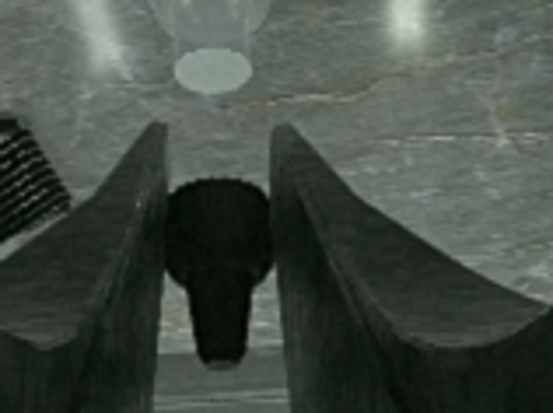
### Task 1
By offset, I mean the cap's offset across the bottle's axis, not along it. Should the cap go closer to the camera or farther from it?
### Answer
Closer

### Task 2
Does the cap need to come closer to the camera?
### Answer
Yes.

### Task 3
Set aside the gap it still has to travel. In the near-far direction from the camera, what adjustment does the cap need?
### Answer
Move it nearer the camera.
